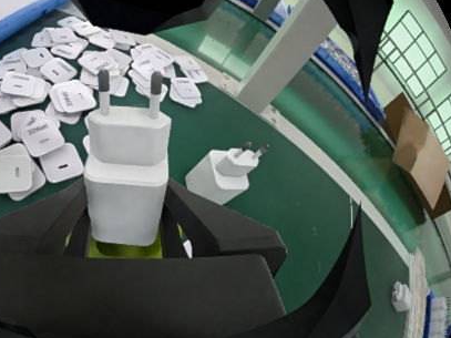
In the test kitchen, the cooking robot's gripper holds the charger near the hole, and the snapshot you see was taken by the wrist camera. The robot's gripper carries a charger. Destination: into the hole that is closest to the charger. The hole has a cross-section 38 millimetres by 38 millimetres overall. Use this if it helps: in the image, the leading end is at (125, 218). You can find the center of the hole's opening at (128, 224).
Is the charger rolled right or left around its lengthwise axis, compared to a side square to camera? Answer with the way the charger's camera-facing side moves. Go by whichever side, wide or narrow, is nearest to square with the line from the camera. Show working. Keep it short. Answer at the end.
Across its leading end, its midline runs from (95, 215) to (156, 221)
Square to the camera, that would run from (94, 217) to (156, 219)
So it's rolled about 4° left
Answer: left
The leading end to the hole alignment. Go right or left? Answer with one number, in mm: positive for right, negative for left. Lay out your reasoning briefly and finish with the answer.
Leading end at (125, 218), hole at (128, 224)
Gap along the axis ≈ 11.9 mm
Pushed straight in, it lands at (120, 224)
Its miss has a component of 8.6 px left
Scale that way ≈ 1.67 px/mm
Offset = 8.6 / 1.67 = 5.1 mm
Answer: +5.1
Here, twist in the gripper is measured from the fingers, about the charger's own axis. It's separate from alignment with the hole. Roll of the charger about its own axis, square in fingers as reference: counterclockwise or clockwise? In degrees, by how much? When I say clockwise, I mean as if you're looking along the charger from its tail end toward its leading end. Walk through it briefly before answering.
Across its leading end, its midline runs from (95, 215) to (156, 221)
Square in the fingers, that would run from (94, 217) to (156, 218)
So it's rolled about 6° clockwise
Answer: 6 degrees clockwise
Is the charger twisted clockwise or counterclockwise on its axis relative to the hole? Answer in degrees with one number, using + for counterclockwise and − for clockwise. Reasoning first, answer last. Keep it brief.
Across its leading end, its midline runs from (95, 215) to (156, 221)
Matched to the hole, that would run from (94, 219) to (156, 217)
So it's rolled about 9° clockwise
Answer: -9
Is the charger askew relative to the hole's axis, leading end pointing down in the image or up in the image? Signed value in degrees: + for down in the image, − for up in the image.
+20
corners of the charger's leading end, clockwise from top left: (100, 193), (157, 198), (155, 247), (89, 241)
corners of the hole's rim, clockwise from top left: (97, 191), (157, 196), (160, 257), (95, 255)
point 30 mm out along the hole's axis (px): (145, 207)
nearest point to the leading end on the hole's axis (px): (134, 218)
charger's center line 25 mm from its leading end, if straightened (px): (140, 202)
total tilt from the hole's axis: 24 degrees
